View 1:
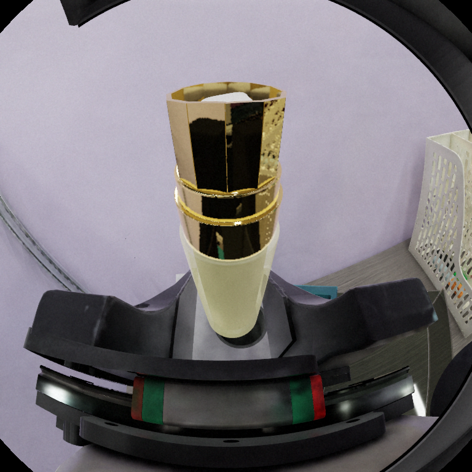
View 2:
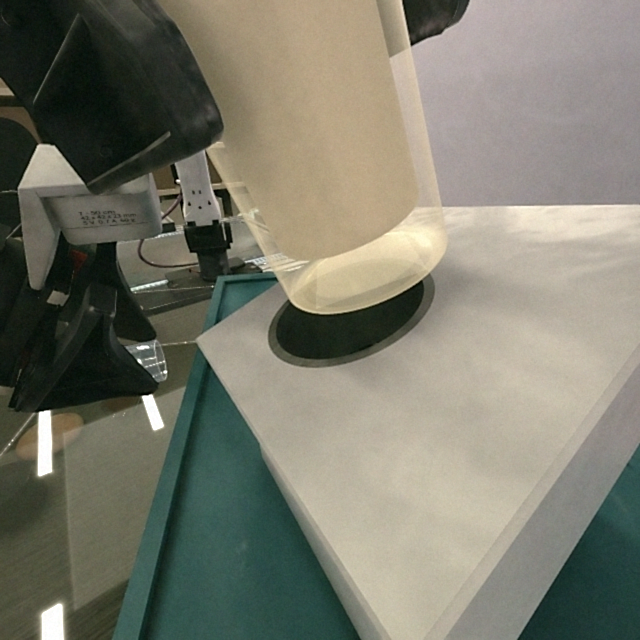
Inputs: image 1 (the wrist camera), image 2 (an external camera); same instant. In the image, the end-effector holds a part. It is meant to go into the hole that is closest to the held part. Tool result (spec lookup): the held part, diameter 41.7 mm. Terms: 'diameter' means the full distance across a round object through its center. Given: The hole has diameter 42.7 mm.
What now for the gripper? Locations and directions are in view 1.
Shift the part 7.1 mm to the right and 4.0 mm toward the viewer. Then guide it straight in.
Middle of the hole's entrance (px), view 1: [240, 322]
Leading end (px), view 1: [232, 314]
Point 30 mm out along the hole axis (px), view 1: [241, 310]
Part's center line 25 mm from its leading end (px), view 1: [232, 304]
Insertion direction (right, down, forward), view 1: [0.01, 0.65, 0.76]
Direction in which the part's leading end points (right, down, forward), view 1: [0.00, 0.65, 0.76]
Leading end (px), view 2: [362, 265]
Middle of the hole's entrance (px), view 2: [344, 303]
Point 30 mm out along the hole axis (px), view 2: [301, 199]
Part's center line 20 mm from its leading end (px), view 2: [334, 189]
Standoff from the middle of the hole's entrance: 9.1 mm
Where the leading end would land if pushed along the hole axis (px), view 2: [372, 294]
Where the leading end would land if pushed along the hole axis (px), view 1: [232, 318]
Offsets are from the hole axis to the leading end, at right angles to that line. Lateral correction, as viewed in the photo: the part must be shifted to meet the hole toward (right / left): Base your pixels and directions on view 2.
Left
